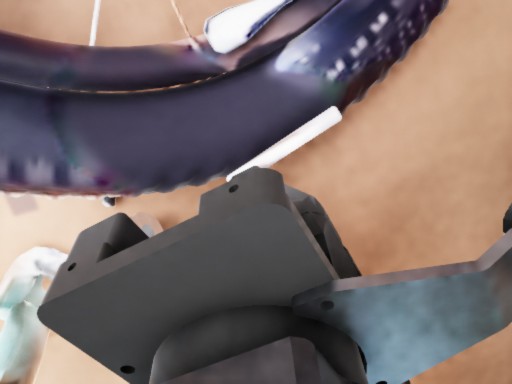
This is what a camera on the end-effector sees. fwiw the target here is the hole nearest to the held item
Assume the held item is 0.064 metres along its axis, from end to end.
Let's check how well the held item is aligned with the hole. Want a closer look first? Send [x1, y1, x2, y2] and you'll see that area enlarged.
[90, 120, 290, 320]
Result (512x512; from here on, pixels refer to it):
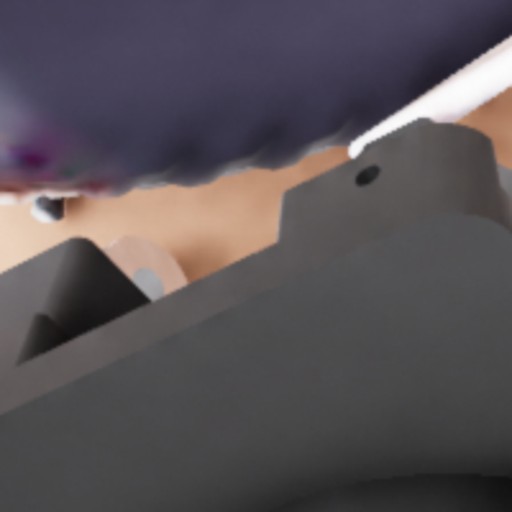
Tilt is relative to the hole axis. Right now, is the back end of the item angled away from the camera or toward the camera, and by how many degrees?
Away from the camera, 3.9 degrees
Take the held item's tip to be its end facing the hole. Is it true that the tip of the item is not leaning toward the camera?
No
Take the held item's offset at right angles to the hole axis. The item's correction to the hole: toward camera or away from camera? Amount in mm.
Away from camera, 3.0 mm.
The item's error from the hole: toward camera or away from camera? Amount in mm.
Toward camera, 3.0 mm.
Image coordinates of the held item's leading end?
(358, 160)
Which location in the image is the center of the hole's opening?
(148, 286)
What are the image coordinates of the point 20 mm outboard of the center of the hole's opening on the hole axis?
(208, 250)
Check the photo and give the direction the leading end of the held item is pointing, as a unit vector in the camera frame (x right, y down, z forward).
[-0.79, 0.49, 0.38]
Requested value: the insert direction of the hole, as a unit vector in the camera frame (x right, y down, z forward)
[-0.78, 0.44, 0.44]
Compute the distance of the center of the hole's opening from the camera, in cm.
23.9 cm
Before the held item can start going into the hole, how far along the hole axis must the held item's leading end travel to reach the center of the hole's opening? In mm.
65.7 mm
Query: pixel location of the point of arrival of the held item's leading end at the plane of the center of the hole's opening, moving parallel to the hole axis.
(140, 291)
